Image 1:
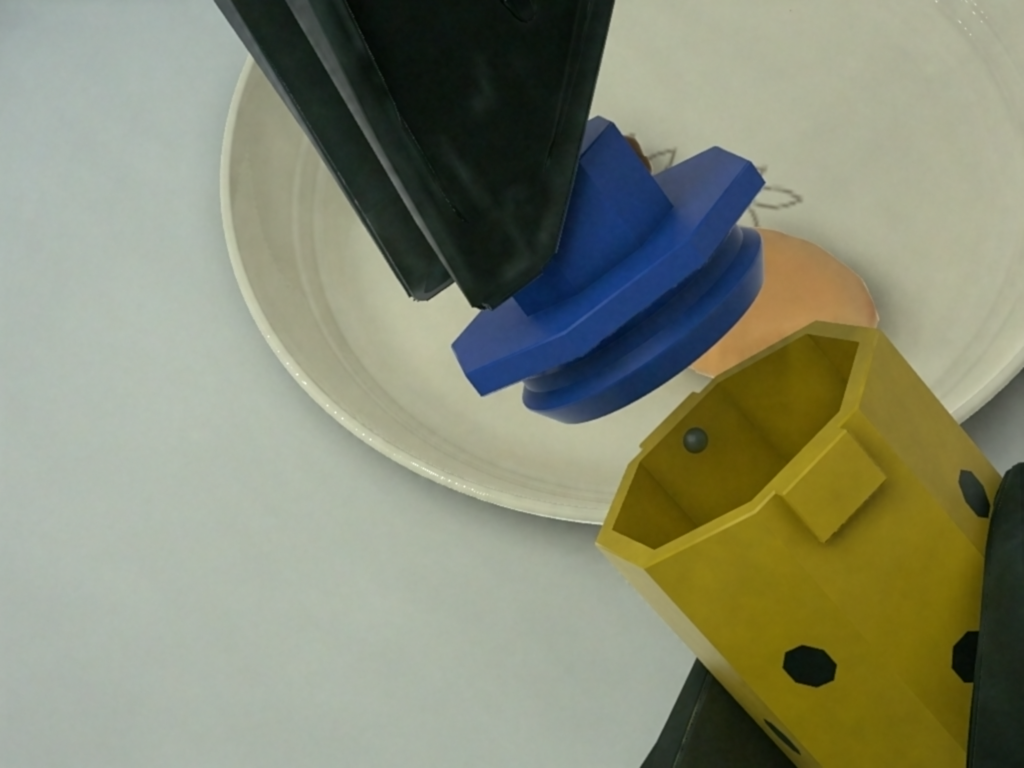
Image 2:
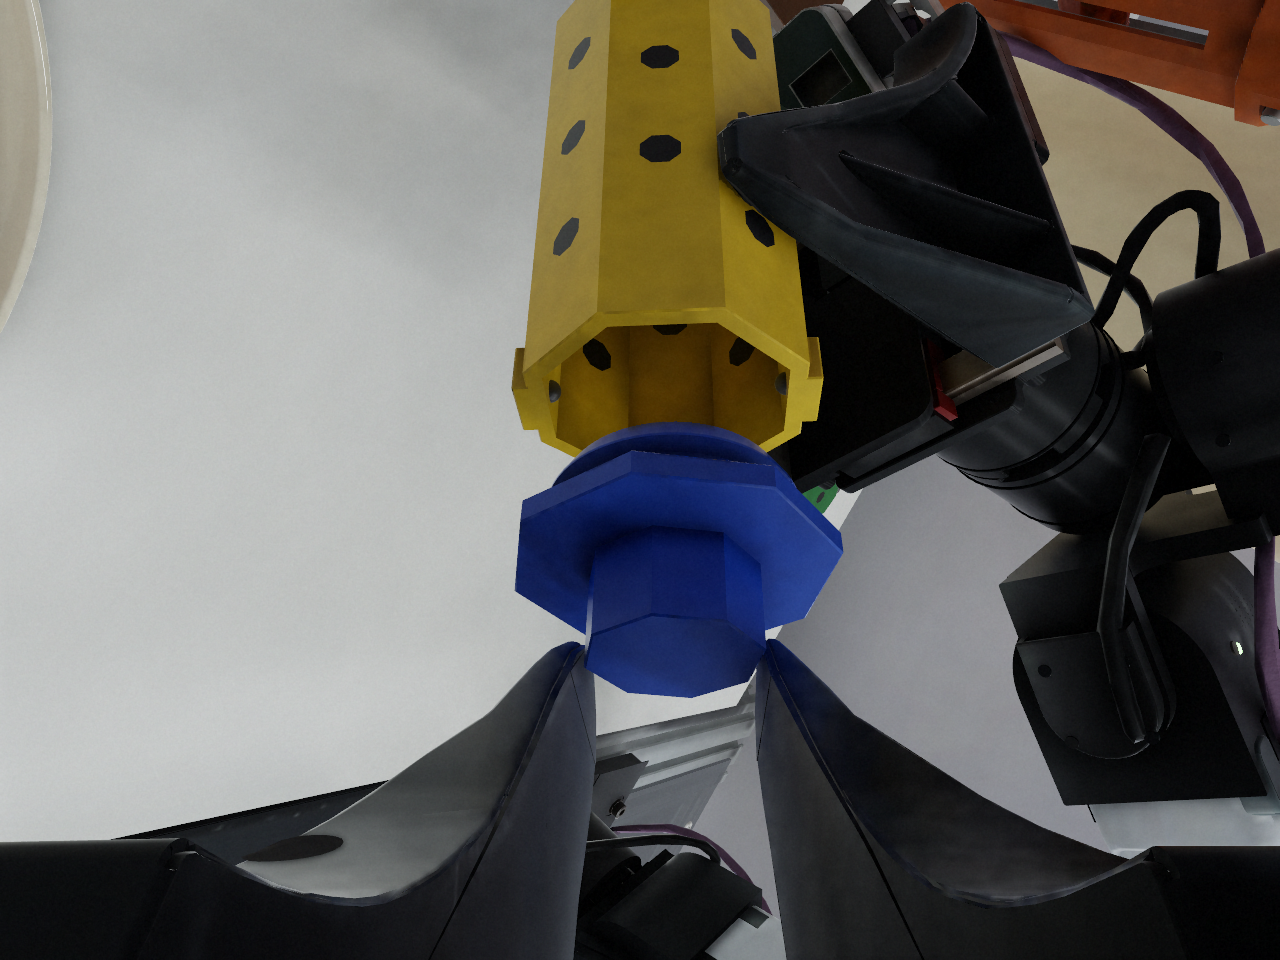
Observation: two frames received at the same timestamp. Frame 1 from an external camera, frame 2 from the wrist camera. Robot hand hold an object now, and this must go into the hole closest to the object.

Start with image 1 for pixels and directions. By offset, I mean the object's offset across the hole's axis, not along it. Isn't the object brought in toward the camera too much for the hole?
Yes
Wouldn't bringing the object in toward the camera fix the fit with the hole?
No
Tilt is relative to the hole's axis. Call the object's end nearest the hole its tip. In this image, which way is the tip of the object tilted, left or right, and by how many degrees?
Left, 4 degrees
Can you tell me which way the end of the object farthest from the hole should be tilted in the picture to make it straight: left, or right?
Left
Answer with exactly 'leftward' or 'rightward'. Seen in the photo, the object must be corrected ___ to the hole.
leftward
